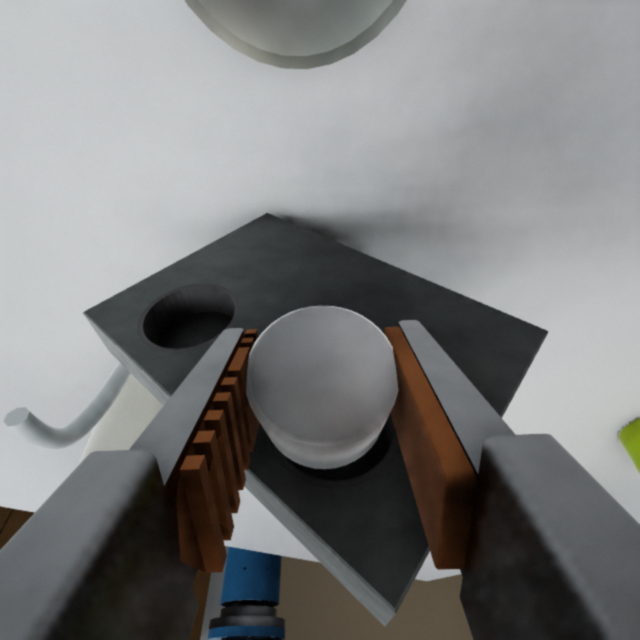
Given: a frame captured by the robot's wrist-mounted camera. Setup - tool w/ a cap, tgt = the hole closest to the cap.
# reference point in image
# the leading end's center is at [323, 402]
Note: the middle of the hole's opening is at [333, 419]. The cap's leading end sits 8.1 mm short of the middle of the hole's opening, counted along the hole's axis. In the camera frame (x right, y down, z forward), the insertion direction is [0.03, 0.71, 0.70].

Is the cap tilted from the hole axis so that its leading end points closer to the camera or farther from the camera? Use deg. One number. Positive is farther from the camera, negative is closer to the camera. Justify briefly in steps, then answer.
If it were straight, the cap would be seen about 32° from end-on
It's seen about 18° from end-on
Its tail end leans 32 - 18 = 14° closer to the camera, so its leading end points farther from the camera
Final answer: +14
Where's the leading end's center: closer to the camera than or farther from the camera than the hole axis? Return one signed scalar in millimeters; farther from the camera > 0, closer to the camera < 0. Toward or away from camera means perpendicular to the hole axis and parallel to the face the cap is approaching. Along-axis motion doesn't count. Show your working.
Leading end at [323, 402], hole at [333, 419]
Gap along the axis ≈ 8.1 mm
Pushed straight in, it lands at [324, 422]
Its miss has a component of 2.3 px closer to the camera
Scale that way ≈ 3.99 px/mm
Offset = 2.3 / 3.99 = 0.6 mm
Final answer: -0.6
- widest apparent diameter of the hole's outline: 119 px
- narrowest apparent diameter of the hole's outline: 108 px
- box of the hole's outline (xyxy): [274, 372, 393, 480]
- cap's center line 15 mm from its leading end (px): [322, 375]
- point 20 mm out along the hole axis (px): [333, 365]
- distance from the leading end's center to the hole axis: 2.2 mm
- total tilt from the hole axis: 14°
